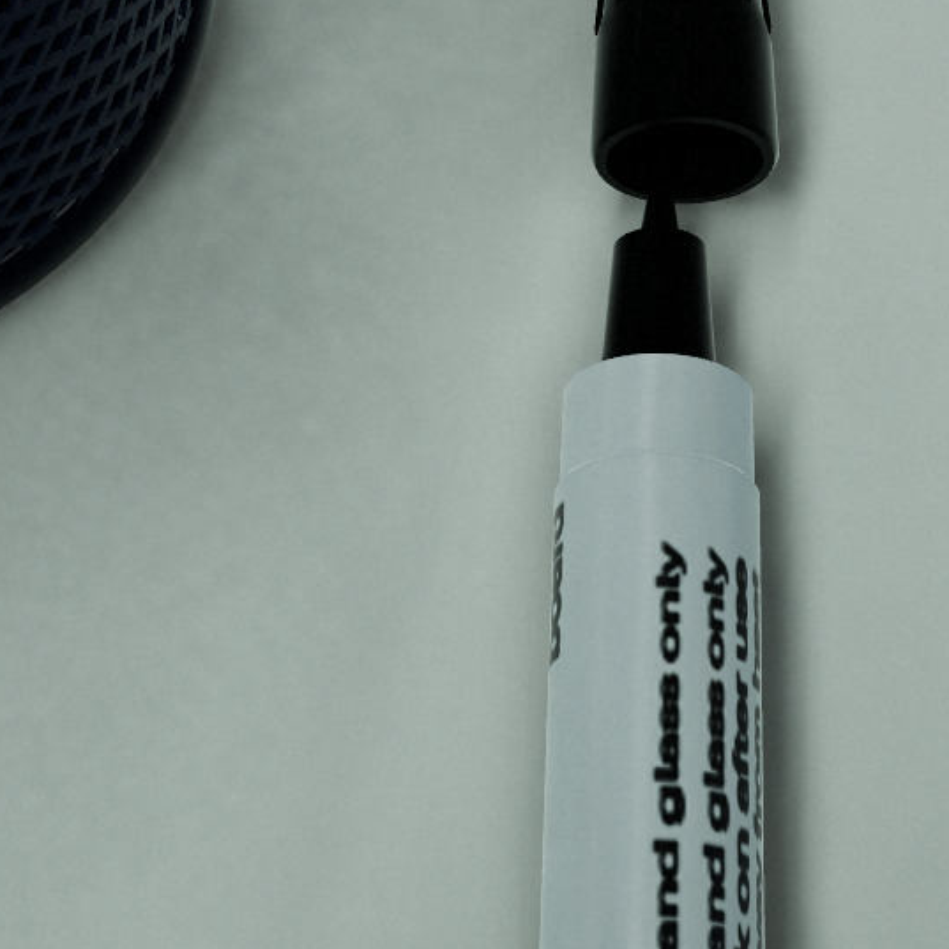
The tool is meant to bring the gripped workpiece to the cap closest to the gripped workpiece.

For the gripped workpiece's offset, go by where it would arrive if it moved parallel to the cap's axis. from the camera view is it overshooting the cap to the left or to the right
to the left
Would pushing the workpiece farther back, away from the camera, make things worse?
Yes
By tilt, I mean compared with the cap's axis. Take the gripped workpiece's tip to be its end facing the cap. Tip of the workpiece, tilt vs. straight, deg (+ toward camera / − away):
-4°
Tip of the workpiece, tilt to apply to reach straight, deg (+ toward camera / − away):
4°
